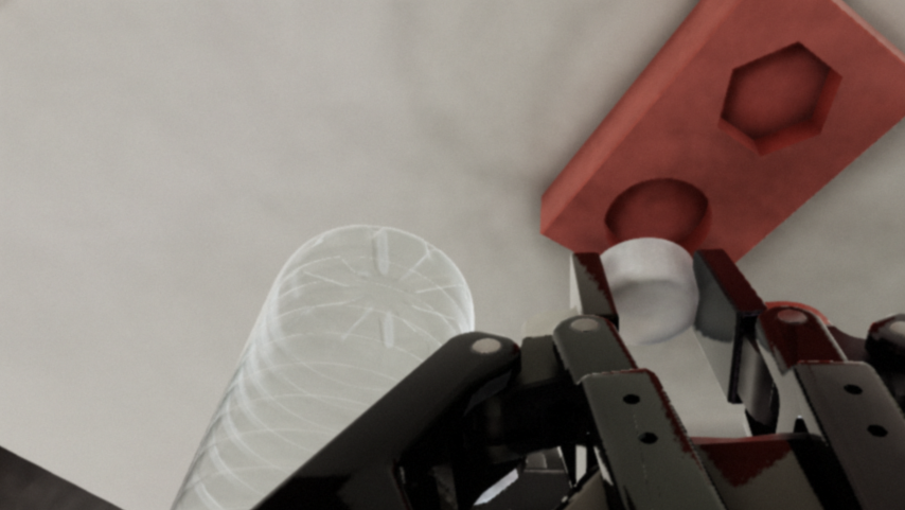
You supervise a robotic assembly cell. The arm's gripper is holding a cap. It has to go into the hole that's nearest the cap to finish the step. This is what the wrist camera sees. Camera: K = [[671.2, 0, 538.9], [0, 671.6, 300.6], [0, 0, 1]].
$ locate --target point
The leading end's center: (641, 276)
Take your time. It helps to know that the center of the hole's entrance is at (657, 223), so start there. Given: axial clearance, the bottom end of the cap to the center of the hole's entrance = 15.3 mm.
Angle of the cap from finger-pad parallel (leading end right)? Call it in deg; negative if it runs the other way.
2

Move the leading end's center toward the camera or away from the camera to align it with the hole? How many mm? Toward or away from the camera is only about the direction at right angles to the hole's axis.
4.4 mm toward

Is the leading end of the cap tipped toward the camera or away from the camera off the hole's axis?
toward

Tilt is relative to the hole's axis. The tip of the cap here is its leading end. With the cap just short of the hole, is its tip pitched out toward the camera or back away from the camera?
Out toward the camera

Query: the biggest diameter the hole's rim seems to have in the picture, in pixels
109

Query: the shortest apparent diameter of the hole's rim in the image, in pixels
85

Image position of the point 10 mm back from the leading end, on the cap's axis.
(645, 305)

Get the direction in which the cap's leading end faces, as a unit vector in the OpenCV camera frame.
[-0.01, -0.74, 0.67]

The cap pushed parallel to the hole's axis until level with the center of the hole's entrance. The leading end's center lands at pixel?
(636, 239)

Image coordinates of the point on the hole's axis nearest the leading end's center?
(663, 260)
